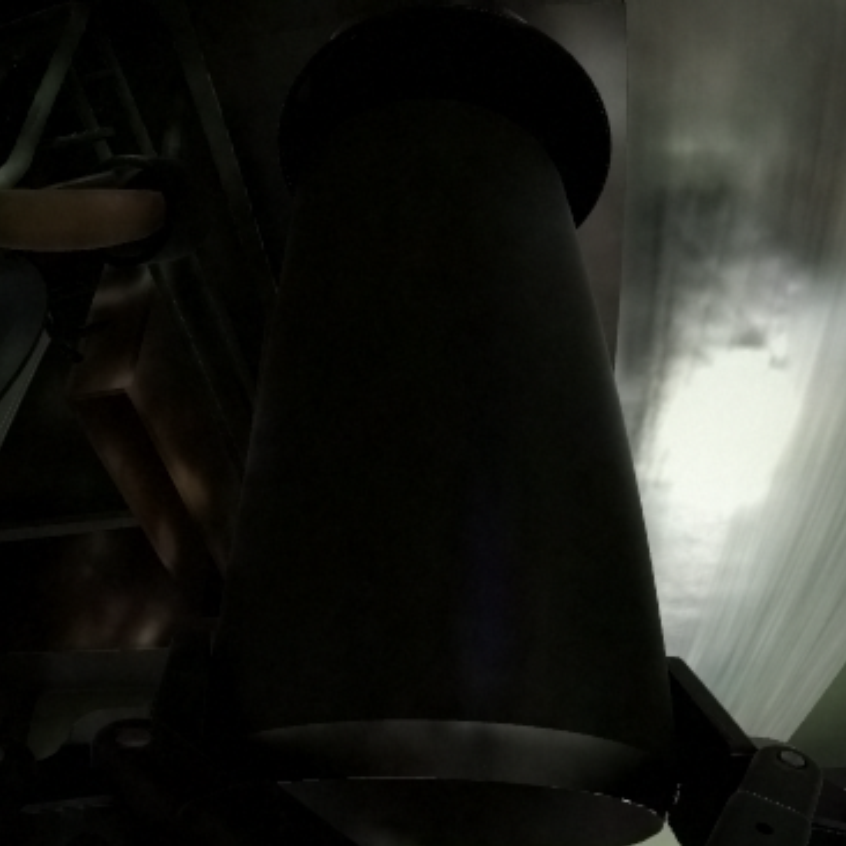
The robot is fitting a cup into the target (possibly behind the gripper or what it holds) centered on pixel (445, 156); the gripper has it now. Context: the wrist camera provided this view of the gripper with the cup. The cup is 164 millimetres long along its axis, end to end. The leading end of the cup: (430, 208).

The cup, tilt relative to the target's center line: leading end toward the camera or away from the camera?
Toward

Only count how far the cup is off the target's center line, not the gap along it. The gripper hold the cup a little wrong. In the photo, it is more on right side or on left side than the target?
Left side
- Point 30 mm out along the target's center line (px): (454, 218)

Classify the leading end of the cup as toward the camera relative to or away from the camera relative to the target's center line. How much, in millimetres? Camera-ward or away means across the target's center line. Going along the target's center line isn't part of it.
Away, 14 mm
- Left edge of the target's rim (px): (288, 172)
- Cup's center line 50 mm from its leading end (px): (438, 342)
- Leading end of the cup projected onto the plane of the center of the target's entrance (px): (429, 200)
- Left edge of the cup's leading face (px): (298, 219)
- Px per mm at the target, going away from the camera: 3.2

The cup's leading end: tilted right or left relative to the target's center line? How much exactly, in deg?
Right, 1°

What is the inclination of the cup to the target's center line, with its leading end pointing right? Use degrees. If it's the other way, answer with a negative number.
1
